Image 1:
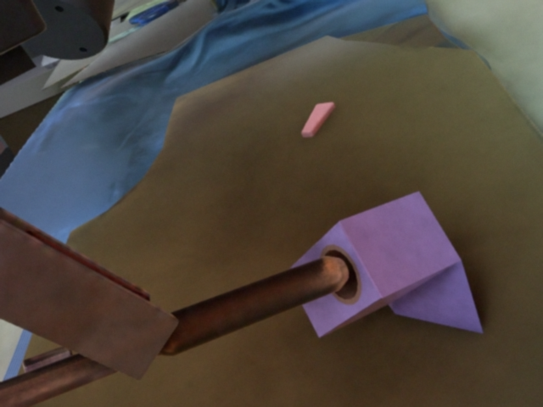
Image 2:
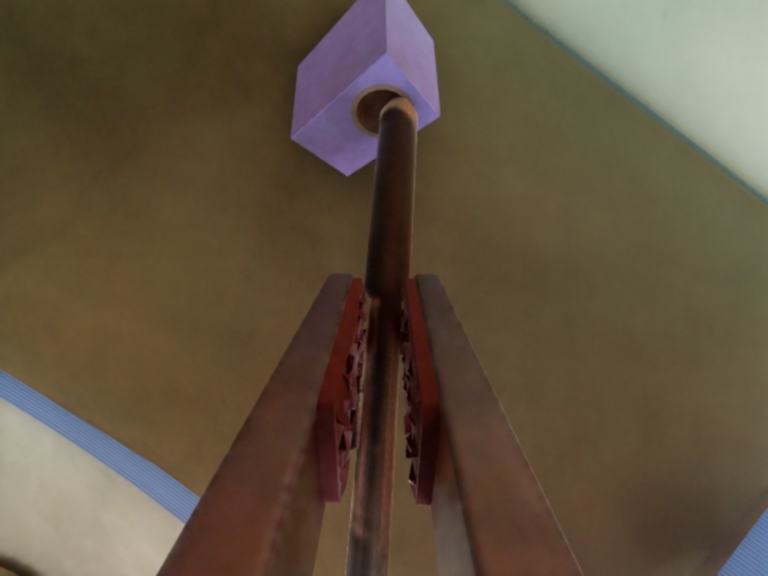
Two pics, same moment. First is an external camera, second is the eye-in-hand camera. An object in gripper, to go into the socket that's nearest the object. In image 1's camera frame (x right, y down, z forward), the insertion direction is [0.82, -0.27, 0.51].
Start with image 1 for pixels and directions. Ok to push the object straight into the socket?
No. Tilt the object's rear end 4.4° toward the camera, pivoting on its leading end. Shift the object 7.0 mm away from the camera. Then slide it straight in.

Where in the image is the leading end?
(341,269)

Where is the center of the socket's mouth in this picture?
(339,274)

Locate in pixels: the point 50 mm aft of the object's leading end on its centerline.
(198,324)

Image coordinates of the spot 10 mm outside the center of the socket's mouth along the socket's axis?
(316,285)

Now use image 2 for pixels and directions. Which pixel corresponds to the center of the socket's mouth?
(382,113)

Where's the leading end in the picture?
(399,108)

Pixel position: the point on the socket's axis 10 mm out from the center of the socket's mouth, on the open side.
(383,137)

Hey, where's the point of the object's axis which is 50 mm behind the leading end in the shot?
(389,254)

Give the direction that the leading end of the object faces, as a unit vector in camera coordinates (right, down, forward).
[0.07, -0.94, 0.32]

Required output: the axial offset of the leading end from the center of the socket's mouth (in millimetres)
3.3 mm

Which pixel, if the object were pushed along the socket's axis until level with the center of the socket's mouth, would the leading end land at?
(399,100)

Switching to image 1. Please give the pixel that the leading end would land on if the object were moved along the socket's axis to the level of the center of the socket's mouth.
(349,266)
